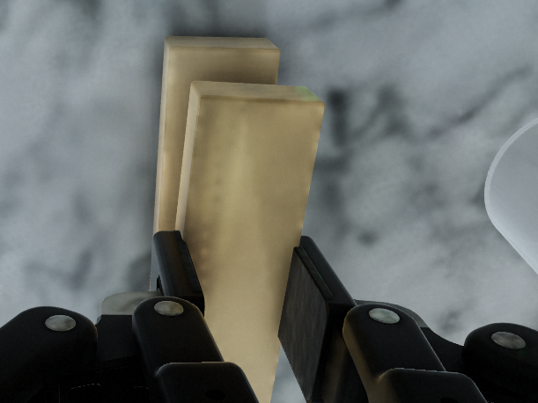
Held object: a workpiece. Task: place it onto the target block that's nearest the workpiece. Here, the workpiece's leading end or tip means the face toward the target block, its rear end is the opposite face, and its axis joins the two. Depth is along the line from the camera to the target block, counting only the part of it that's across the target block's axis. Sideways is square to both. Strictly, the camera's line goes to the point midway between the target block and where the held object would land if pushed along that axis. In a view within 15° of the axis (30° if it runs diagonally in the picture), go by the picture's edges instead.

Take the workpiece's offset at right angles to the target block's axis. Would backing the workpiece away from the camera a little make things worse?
Yes
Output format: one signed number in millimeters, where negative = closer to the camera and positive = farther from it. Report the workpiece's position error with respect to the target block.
5.7
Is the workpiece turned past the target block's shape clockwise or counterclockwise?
clockwise
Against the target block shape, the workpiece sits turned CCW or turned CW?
CW
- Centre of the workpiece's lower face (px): [226, 242]
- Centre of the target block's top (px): [211, 203]
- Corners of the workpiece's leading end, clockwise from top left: [190, 79], [307, 85], [256, 378], [158, 373]
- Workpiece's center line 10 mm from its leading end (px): [233, 260]
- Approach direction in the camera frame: [0.01, -0.42, 0.91]
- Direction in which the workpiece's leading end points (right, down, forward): [0.01, -0.41, 0.91]
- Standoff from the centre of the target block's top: 1.10 cm
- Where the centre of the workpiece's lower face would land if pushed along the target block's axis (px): [219, 223]
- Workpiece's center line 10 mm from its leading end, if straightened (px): [233, 261]
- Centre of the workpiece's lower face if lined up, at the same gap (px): [217, 221]
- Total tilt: 1°
